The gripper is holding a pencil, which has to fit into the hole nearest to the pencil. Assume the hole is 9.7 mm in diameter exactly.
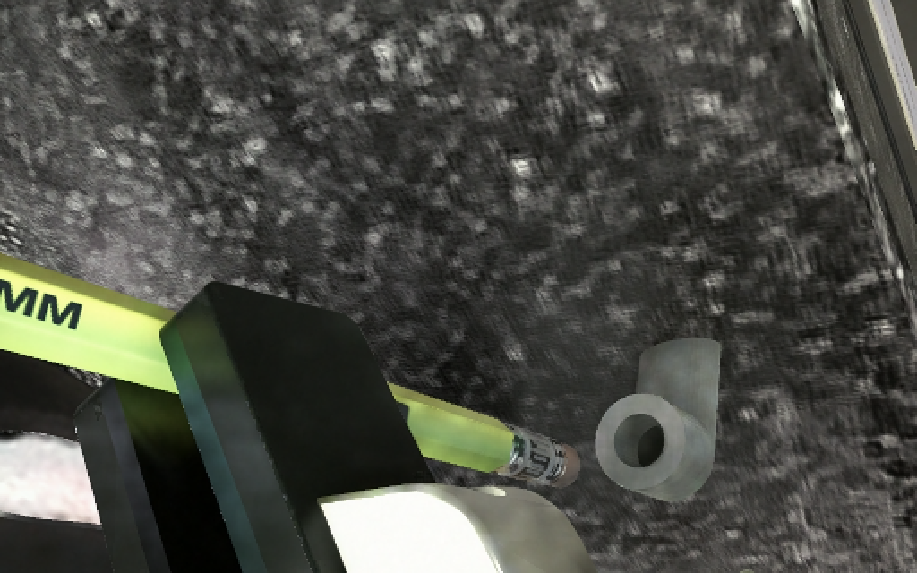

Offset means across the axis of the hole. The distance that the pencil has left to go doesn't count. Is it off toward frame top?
No

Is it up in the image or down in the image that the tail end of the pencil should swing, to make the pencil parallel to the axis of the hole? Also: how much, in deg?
Up, 1°

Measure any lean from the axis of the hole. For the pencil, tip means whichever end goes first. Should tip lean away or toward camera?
away
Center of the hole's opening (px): [638, 440]
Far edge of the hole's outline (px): [615, 431]
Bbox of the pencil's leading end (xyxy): [544, 444, 581, 488]
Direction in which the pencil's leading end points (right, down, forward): [0.60, 0.30, 0.74]
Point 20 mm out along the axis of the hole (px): [589, 417]
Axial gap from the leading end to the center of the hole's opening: 24 mm
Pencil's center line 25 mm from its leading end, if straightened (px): [477, 436]
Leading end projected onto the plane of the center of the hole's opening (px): [626, 487]
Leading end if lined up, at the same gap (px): [578, 413]
